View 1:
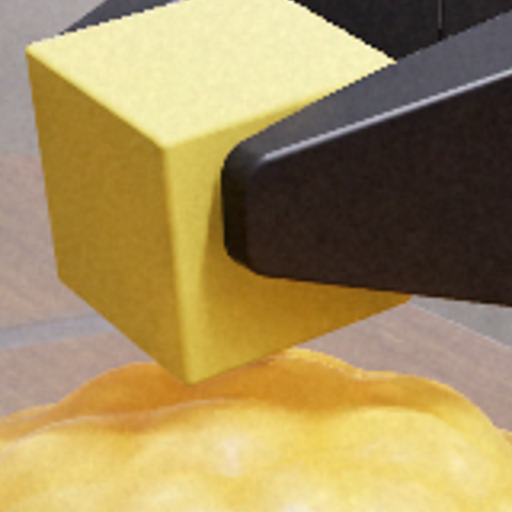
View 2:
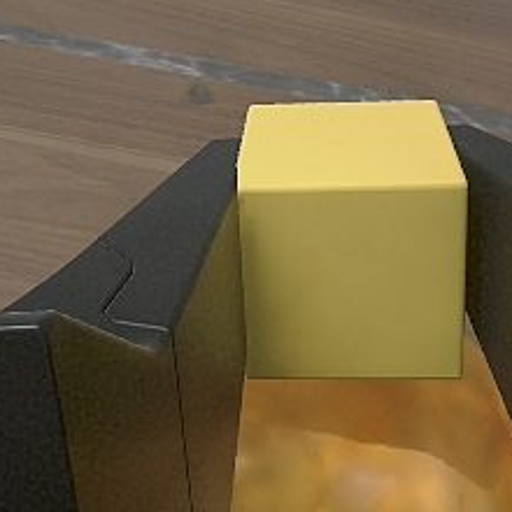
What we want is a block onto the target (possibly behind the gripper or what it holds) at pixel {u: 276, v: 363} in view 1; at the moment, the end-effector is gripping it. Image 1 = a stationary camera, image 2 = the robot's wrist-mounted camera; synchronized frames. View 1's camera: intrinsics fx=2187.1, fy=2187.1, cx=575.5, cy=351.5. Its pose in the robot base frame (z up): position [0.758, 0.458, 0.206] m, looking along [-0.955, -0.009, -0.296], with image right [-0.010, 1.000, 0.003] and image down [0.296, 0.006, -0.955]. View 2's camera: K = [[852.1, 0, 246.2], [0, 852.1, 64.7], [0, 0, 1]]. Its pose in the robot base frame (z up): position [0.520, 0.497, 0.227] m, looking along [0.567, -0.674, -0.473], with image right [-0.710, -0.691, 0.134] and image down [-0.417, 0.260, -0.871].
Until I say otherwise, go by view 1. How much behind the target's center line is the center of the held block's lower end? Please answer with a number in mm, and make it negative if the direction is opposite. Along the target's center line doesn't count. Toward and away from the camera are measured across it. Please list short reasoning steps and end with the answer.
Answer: View 1: bottom at [234, 291], target at [276, 363]
View 2: bottom at [349, 317], target at [316, 368]
Let g be the gap along the axis, d the offset away from view 1's camera, and s the offset to the right in view 1
s ≈ -3.7 mm
In view 1 it looks 7.0 mm out along the axis: 0.95 g + 0.3 d = 7.0
In view 2 it looks 2.5 mm across the axis (right is positive): 0.94 d - 0.35 s = 2.5
Solving: g = 7.0 mm, d = 1.3 mm
So: 1.3
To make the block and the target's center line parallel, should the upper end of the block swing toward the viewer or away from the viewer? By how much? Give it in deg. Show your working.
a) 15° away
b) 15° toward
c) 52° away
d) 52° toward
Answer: If it were straight, the block would be seen about 75° from end-on
It's seen about 60° from end-on
Its upper end leans 75 - 60 = 15° toward the viewer, so its bottom points away from the viewer
So: a
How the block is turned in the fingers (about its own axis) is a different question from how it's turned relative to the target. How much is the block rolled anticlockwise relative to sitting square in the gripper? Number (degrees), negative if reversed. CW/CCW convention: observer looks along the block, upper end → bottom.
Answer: -5
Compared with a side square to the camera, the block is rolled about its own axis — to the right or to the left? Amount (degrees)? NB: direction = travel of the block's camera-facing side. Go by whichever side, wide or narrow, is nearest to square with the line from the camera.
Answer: right, 28°
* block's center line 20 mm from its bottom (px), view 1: [216, 100]
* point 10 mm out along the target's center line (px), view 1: [272, 262]
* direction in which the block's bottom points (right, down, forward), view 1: [0.00, 0.84, 0.54]
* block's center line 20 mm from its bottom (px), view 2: [345, 173]
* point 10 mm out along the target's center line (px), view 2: [330, 310]
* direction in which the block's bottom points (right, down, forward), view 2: [0.06, 0.95, 0.31]
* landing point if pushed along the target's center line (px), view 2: [339, 356]
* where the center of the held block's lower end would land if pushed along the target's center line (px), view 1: [237, 361]
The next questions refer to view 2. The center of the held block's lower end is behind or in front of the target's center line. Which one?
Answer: behind
